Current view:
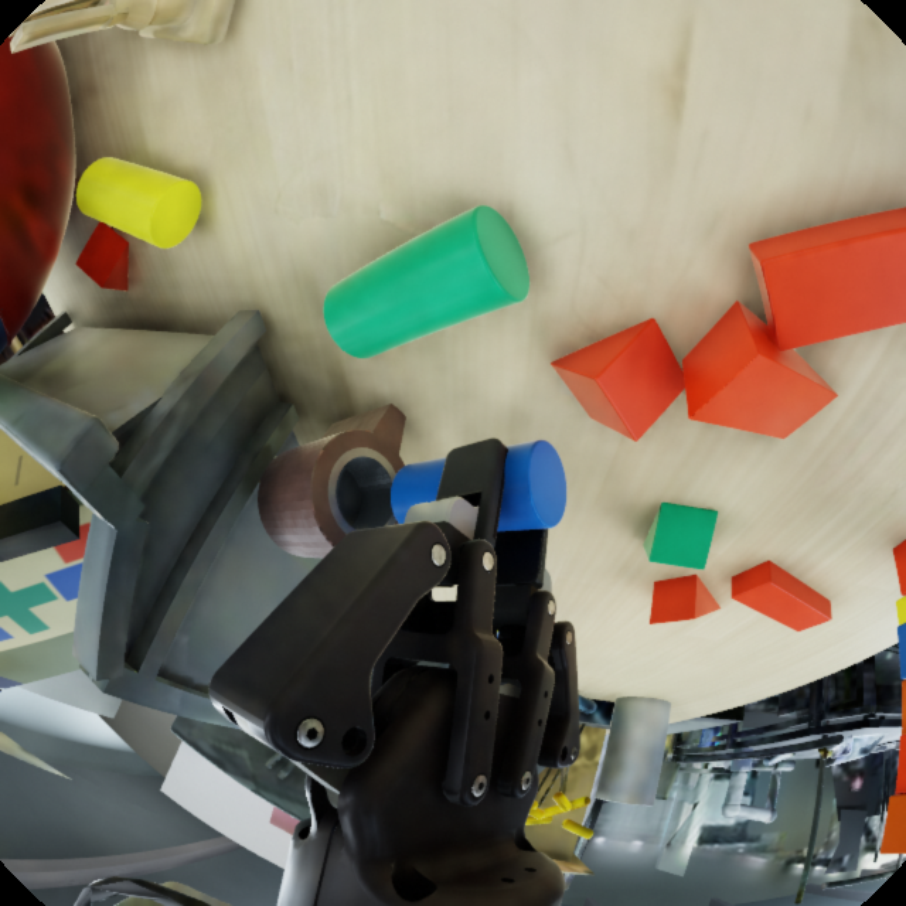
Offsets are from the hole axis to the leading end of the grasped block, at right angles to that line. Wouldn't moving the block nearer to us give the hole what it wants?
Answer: Yes

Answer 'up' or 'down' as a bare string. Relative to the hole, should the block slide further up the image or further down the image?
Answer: up
